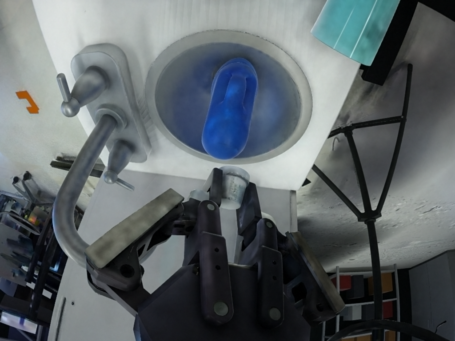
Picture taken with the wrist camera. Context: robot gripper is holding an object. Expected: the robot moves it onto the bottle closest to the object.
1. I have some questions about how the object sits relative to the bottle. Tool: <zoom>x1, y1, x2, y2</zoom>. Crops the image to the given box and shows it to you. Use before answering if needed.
<zoom>180, 110, 280, 210</zoom>
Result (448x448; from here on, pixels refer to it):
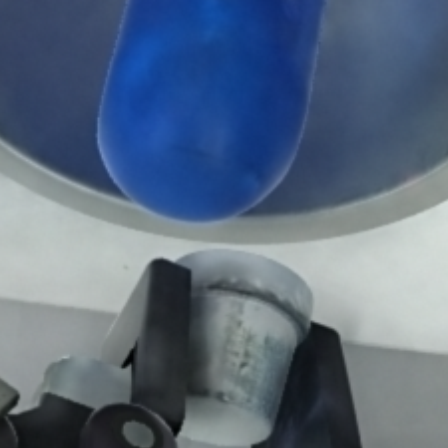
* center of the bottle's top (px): (191, 183)
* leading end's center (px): (239, 291)
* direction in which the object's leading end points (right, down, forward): [0.19, -0.83, 0.53]

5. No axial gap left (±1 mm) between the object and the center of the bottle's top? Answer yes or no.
no
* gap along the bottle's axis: 22.1 mm
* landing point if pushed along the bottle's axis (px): (252, 191)
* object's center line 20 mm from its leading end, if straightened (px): (225, 395)

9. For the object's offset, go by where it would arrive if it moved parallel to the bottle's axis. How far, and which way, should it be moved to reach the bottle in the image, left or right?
11.1 mm left

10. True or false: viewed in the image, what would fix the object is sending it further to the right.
False

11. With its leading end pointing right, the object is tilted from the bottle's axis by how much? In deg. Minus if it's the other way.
3

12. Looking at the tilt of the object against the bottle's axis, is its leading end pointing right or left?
right

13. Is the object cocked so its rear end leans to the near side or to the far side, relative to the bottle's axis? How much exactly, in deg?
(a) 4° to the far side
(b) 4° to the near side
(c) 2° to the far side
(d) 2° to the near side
a
